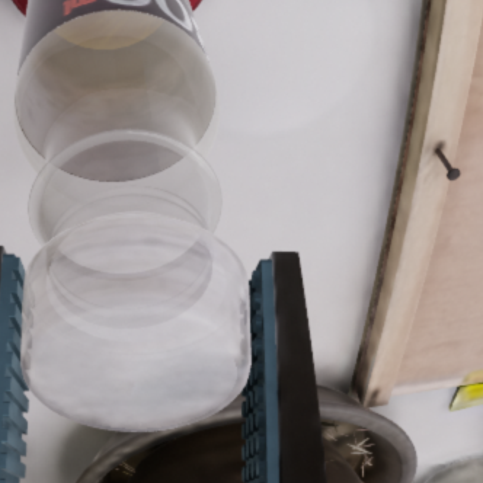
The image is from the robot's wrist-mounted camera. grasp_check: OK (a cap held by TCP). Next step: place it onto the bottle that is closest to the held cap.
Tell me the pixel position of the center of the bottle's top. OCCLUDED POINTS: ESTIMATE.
(130, 263)
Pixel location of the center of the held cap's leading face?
(136, 289)
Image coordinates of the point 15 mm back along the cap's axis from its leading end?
(135, 355)
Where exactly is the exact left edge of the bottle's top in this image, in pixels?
(45, 271)
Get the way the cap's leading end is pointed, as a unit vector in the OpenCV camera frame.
[0.01, -0.76, 0.64]
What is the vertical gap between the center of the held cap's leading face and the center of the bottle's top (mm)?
8.8
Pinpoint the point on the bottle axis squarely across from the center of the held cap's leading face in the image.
(133, 295)
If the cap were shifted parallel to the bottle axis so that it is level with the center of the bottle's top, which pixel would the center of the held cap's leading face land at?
(133, 257)
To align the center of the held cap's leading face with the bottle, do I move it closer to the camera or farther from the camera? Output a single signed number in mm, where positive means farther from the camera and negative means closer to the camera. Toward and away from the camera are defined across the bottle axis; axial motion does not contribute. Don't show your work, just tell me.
+1.6
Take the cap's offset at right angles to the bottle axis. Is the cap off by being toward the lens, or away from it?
Toward the lens, 1.6 mm.
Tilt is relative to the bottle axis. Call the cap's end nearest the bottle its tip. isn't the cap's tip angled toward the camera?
yes
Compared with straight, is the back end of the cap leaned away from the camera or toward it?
Away from the camera
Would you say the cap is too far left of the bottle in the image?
No
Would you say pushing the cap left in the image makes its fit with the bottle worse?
No
